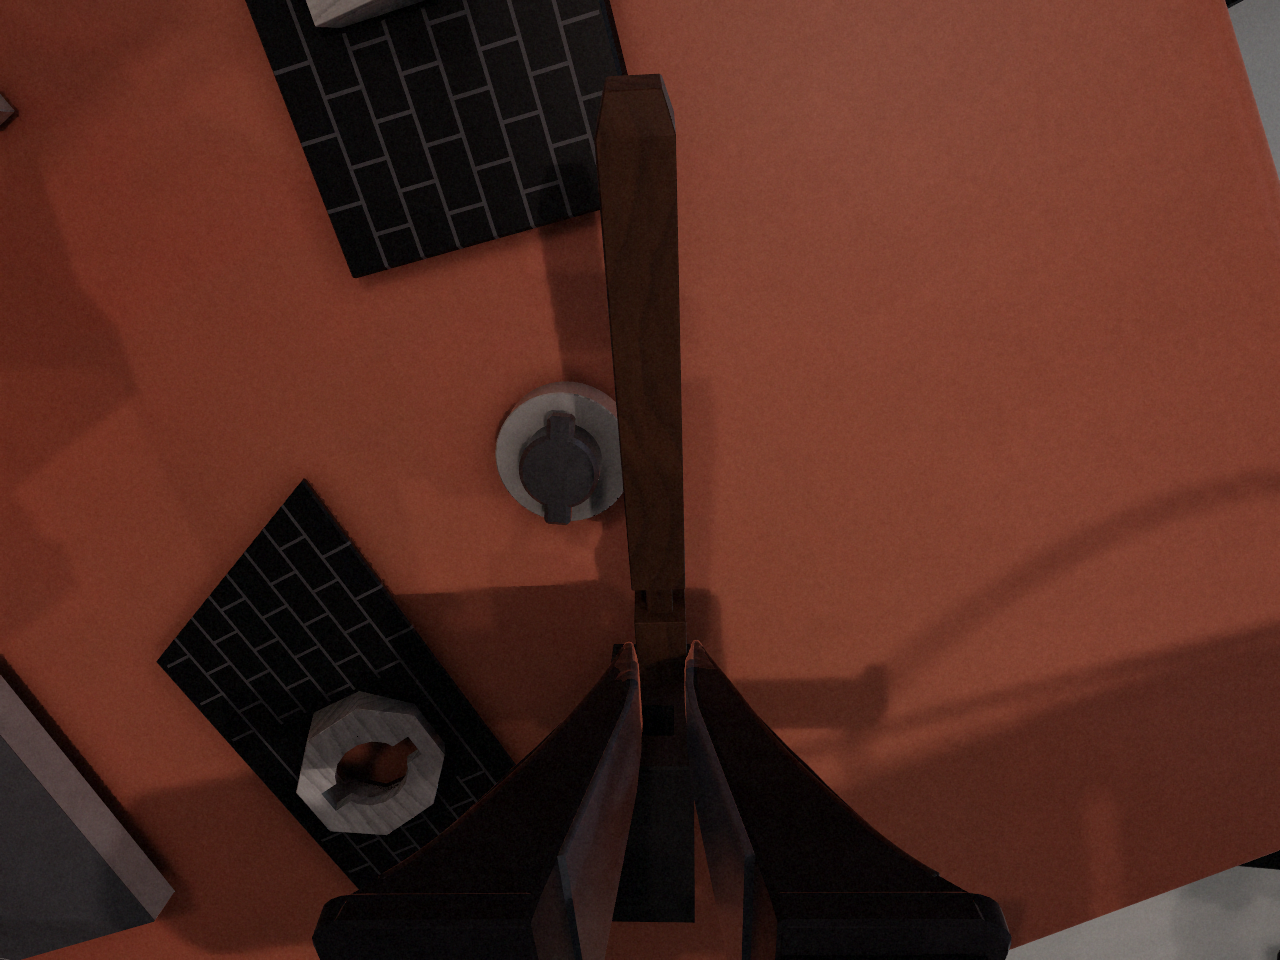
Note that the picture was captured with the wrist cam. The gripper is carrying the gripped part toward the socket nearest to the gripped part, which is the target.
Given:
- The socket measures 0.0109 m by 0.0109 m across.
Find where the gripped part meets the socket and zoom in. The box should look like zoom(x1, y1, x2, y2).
zoom(410, 510, 860, 960)
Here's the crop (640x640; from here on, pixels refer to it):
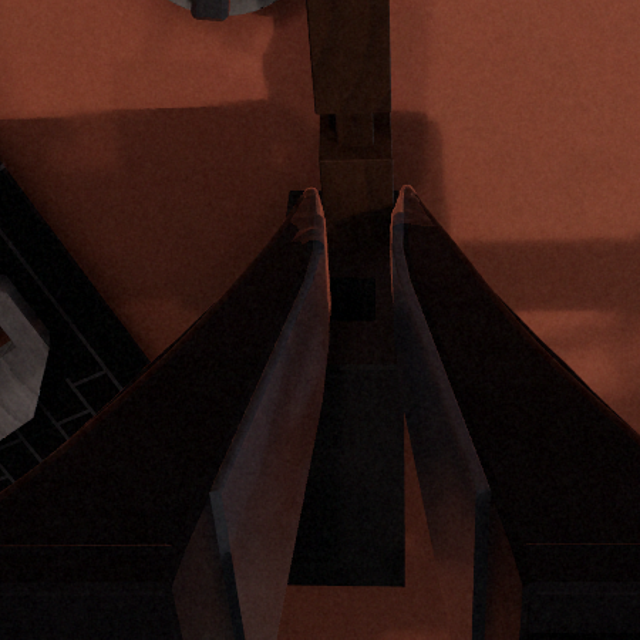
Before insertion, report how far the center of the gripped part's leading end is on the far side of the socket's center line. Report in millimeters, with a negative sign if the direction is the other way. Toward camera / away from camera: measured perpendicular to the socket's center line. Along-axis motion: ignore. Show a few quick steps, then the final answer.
Leading end at [359, 220], socket at [342, 298]
Gap along the axis ≈ 21.6 mm
Pushed straight in, it lands at [362, 336]
Its miss has a component of 38.4 px closer to the camera
Scale that way ≈ 4.13 px/mm
Offset = 38.4 / 4.13 = 9.3 mm
=> -9.3
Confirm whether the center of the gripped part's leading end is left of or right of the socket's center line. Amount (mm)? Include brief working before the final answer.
Leading end at [359, 220], socket at [342, 298]
Gap along the axis ≈ 21.6 mm
Pushed straight in, it lands at [362, 336]
Its miss has a component of 19.2 px right
Scale that way ≈ 6.25 px/mm
Offset = 19.2 / 6.25 = 3.1 mm
=> Right, 3.1 mm
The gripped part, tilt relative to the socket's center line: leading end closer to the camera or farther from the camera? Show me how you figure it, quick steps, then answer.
If it were straight, the gripped part would be seen about 55° from end-on
It's seen about 37° from end-on
Its tail end leans 55 - 37 = 18° closer to the camera, so its leading end points farther from the camera
=> Farther
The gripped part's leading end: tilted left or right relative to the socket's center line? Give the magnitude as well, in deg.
Right, 1°
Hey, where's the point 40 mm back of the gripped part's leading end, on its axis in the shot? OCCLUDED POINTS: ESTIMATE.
[349, 25]
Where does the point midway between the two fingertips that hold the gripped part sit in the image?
[359, 193]
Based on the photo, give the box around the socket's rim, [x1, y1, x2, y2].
[307, 277, 375, 320]
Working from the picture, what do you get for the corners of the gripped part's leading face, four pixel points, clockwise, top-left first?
[326, 194], [392, 192], [394, 247], [326, 249]
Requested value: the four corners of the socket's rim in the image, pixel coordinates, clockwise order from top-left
[310, 277], [375, 277], [375, 320], [307, 320]
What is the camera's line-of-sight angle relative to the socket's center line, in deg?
52°
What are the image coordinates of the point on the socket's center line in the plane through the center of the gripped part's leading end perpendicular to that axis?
[338, 186]
